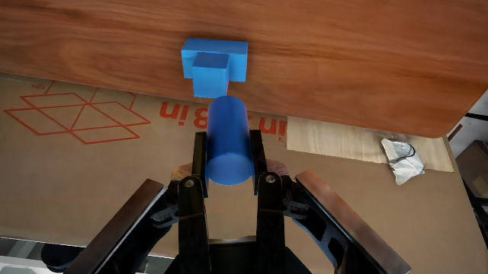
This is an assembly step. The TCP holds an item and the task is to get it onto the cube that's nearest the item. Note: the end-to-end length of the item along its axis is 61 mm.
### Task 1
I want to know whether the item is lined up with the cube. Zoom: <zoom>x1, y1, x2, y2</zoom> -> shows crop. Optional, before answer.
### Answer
<zoom>150, 10, 340, 200</zoom>
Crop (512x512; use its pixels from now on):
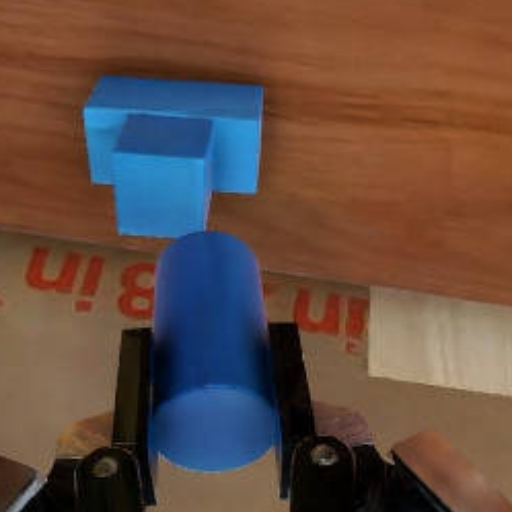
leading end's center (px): [207, 273]
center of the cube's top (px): [159, 199]
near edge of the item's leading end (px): [219, 229]
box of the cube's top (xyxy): [110, 152, 205, 241]
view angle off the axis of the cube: 33°
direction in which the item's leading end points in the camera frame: [-0.07, -0.66, 0.75]
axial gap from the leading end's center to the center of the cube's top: 34 mm
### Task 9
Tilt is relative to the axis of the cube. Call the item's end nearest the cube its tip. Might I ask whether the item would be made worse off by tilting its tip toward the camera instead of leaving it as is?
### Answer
No
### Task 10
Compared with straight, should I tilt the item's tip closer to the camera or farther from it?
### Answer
Closer to the camera.
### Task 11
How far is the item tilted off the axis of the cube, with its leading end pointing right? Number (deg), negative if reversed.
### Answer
-7
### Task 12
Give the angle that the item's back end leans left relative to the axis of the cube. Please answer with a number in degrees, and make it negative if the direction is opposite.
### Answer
-7
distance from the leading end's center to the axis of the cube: 19 mm
